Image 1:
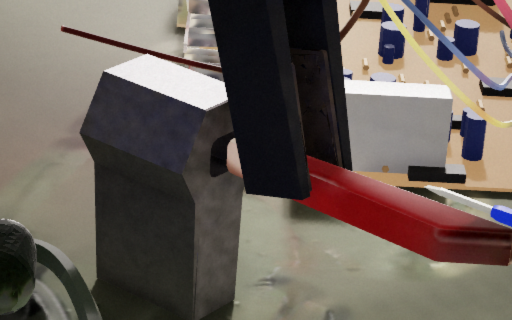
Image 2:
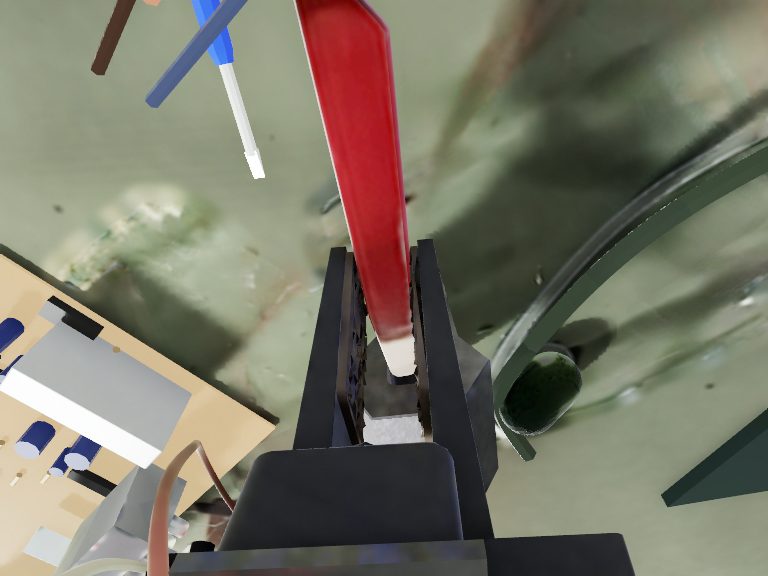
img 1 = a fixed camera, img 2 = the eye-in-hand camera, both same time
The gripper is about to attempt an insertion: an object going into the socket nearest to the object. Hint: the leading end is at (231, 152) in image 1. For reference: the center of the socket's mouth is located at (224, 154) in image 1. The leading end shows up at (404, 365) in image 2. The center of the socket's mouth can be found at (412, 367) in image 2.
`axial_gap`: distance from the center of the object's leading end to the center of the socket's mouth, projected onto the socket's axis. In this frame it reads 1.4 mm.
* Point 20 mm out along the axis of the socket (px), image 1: (269, 171)
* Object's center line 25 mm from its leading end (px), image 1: (288, 173)
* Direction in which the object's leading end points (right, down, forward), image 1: [-0.79, -0.30, 0.54]
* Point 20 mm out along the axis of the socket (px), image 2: (403, 313)
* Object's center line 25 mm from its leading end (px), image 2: (391, 296)
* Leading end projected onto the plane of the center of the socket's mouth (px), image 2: (405, 369)
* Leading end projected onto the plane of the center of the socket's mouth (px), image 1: (228, 150)
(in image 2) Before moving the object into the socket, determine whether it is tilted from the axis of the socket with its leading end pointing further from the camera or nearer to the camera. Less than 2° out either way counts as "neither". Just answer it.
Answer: neither
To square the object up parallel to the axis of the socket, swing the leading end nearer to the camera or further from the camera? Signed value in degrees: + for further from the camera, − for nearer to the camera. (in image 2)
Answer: -1
